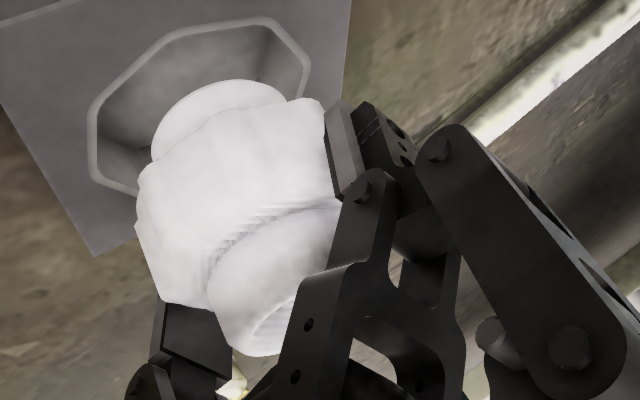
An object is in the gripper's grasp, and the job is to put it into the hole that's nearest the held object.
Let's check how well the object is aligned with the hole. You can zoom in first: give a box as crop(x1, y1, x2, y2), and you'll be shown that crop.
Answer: crop(40, 0, 430, 390)
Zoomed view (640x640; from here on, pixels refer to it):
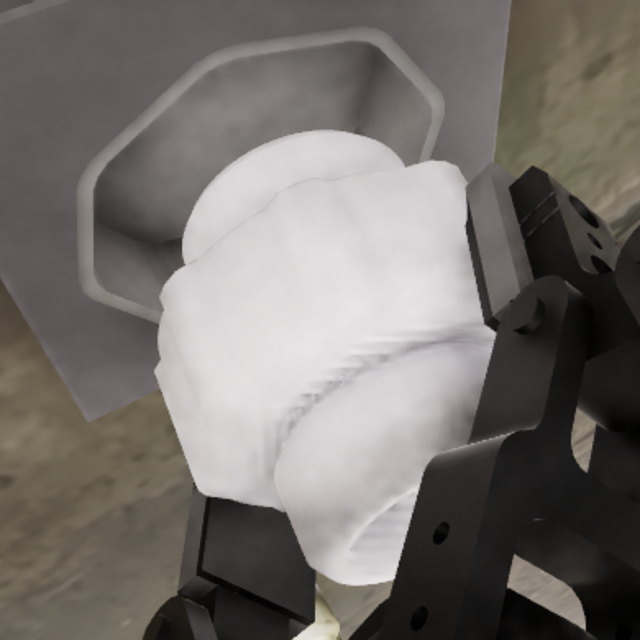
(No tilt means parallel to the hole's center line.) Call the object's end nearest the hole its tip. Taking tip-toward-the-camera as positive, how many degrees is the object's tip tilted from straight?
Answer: -3 degrees
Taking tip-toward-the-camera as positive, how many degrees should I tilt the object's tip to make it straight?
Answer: 3 degrees
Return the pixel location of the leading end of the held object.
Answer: [294, 211]
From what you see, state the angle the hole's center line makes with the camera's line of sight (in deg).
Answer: 53 degrees
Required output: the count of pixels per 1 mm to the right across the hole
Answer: 5.5
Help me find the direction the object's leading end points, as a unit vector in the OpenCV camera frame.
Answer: [-0.43, -0.77, 0.47]
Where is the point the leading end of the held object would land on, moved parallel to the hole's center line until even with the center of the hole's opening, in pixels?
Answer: [279, 188]
